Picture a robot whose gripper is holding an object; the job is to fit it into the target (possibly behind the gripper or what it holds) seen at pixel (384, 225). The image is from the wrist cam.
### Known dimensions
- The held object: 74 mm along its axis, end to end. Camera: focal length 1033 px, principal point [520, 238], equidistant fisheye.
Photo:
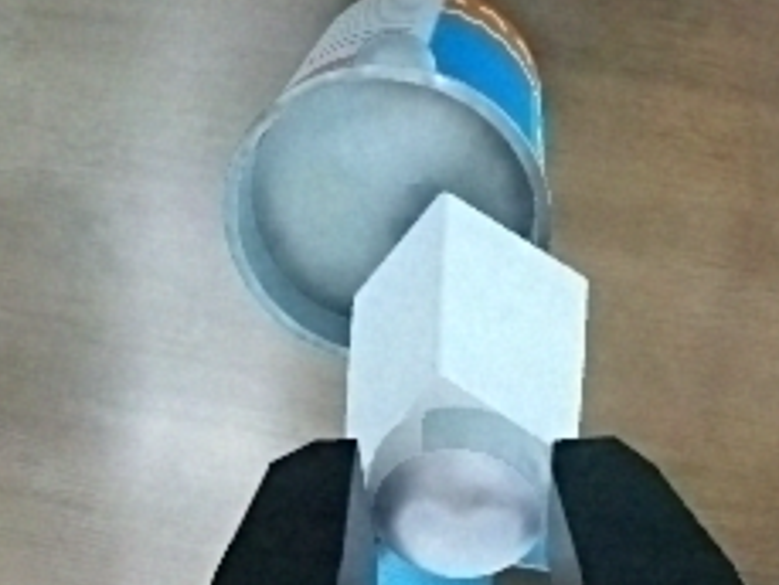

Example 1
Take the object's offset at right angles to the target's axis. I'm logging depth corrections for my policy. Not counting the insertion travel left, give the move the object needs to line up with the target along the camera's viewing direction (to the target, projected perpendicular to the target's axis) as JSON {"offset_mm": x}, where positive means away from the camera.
{"offset_mm": -10.4}
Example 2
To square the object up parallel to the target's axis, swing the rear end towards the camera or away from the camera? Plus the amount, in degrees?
1° away
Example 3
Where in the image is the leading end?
[471, 291]
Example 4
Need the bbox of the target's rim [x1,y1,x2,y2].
[236, 79, 536, 354]
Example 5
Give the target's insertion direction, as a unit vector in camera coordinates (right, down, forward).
[0.00, -0.43, 0.90]
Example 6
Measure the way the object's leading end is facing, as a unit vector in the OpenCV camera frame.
[0.00, -0.42, 0.91]
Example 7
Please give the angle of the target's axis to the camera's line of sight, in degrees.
26
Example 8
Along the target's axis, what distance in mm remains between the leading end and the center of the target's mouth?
1.5 mm
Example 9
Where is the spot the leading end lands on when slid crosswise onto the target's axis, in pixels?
[383, 228]
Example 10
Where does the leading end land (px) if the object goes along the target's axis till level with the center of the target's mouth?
[472, 288]
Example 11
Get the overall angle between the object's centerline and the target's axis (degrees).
1
